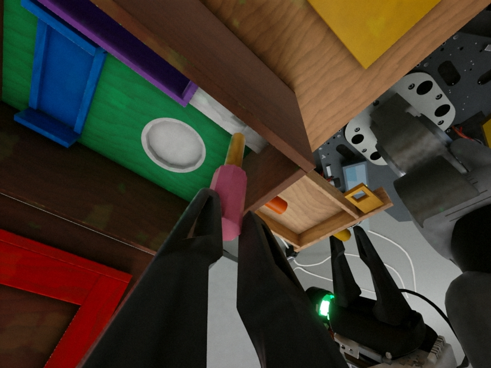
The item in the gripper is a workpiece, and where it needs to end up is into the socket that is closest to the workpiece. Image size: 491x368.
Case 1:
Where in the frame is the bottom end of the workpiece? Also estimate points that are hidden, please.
[239, 135]

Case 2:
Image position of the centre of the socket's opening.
[243, 116]

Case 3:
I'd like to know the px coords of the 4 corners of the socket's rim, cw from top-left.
[242, 104], [255, 115], [244, 127], [231, 116]

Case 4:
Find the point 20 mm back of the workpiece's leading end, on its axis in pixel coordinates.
[233, 161]

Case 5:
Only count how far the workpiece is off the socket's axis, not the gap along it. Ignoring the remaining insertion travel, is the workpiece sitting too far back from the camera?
Yes.

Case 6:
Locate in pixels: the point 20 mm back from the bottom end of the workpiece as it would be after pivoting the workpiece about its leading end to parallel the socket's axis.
[234, 161]

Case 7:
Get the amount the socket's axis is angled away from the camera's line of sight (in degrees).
25

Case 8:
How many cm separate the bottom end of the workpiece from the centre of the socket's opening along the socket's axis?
1.27 cm

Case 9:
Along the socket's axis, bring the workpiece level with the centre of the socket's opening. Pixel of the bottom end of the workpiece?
[241, 122]

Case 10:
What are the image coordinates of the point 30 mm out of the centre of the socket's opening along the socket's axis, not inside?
[237, 150]

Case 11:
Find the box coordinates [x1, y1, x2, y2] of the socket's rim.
[231, 104, 255, 127]
